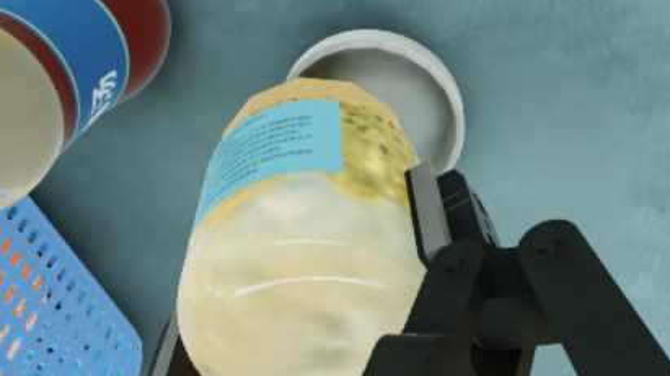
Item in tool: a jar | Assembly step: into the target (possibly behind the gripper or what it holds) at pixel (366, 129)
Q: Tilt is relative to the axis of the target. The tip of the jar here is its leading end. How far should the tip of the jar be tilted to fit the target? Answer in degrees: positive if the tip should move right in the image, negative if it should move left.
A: +10°
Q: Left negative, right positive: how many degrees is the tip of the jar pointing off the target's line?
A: -10°
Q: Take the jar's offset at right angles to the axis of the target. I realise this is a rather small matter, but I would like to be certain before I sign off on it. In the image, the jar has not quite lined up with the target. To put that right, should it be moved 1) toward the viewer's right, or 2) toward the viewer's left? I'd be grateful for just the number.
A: 1
